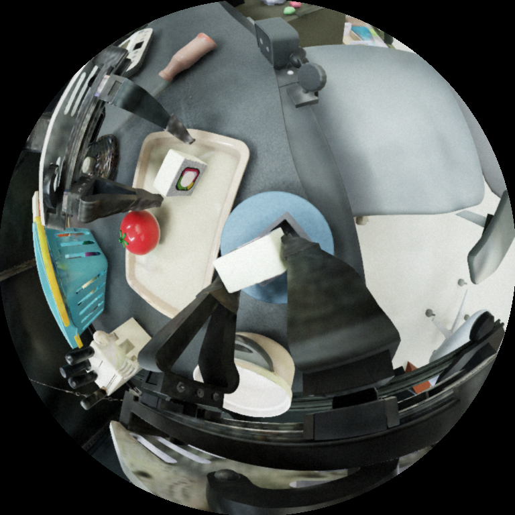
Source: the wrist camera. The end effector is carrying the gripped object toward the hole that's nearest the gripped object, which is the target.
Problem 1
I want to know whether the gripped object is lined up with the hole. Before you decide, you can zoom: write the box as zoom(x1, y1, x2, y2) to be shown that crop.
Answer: zoom(200, 190, 320, 310)
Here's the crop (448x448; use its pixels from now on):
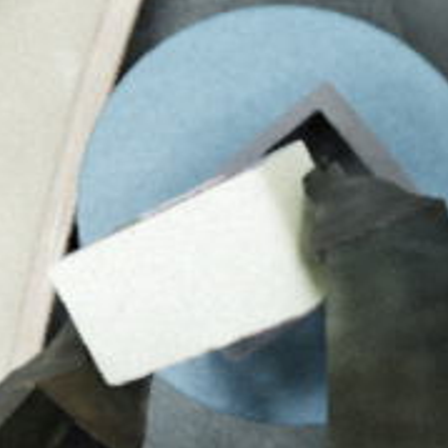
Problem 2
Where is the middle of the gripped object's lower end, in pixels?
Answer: x=239, y=230
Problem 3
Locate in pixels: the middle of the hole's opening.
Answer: x=276, y=231
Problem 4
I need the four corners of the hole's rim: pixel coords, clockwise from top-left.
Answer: x=154, y=243, x=315, y=104, x=408, y=218, x=241, y=344
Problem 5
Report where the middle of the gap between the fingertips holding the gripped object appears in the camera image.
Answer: x=225, y=249
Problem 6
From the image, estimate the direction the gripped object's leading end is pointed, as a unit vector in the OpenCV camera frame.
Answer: [0.30, -0.27, 0.91]
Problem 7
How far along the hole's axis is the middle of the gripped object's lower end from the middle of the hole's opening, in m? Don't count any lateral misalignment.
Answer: 0.0064 m
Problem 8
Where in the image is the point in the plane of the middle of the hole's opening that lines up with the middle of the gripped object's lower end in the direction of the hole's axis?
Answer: x=247, y=222
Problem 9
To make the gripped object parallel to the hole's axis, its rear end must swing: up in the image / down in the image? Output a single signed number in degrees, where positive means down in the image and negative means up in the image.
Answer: 0
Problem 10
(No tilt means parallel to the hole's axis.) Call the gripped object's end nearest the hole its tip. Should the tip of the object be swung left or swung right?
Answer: It should be swung left.
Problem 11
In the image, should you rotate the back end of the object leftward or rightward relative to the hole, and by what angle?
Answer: Rightward, 3°
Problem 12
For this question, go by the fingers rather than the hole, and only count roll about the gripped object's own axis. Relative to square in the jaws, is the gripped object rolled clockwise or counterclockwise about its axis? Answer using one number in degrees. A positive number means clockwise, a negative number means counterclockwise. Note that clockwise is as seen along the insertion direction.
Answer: 1
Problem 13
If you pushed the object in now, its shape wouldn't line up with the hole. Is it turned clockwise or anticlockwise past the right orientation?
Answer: It's turned clockwise past it.
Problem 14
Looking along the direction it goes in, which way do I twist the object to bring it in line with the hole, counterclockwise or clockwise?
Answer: Twist it 15° counterclockwise.
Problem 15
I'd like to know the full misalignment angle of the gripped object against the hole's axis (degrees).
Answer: 3°
